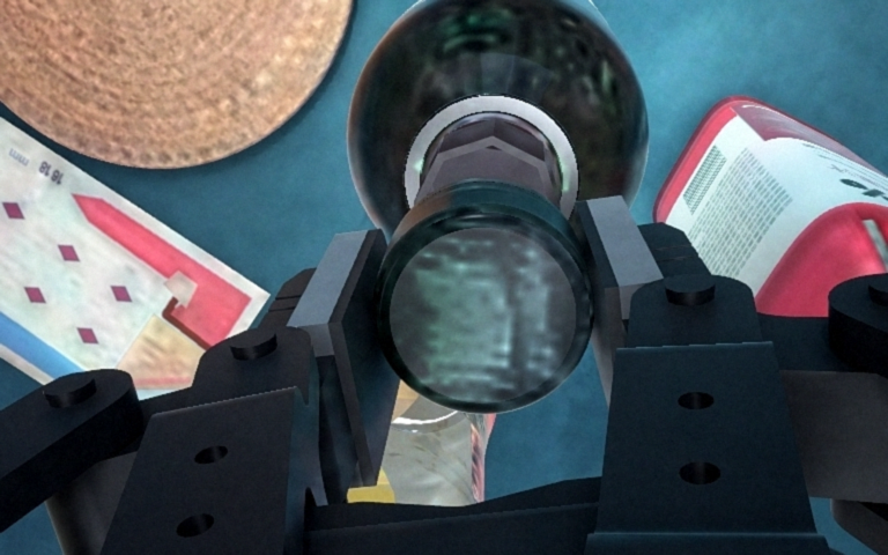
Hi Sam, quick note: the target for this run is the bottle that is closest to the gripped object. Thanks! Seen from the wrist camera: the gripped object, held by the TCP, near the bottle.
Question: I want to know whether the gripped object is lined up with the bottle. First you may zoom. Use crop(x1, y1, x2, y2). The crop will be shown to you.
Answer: crop(260, 70, 600, 410)
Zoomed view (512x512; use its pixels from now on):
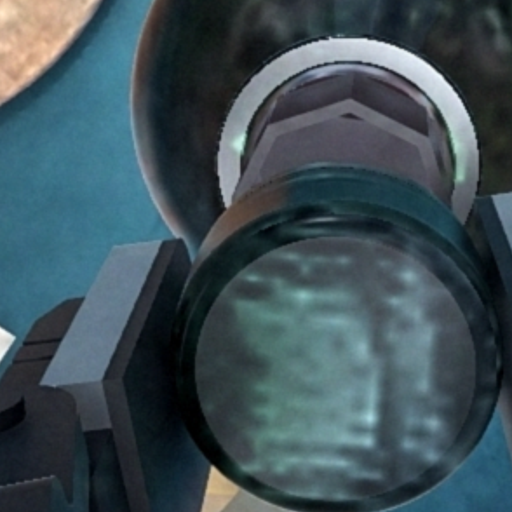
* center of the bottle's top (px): (341, 208)
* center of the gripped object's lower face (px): (337, 306)
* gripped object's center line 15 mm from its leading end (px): (336, 357)
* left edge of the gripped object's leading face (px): (189, 290)
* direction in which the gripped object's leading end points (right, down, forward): [0.05, -0.30, 0.95]
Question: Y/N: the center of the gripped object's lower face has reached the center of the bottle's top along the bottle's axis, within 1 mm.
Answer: no
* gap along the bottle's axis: 17.9 mm
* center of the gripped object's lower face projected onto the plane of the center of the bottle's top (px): (343, 249)
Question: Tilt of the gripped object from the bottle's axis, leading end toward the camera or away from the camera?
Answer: away
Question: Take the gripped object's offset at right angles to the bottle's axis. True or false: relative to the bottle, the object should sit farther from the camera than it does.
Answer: False
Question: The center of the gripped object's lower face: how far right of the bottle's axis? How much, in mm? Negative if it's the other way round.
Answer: 0.8
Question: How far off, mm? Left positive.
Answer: -0.8 mm
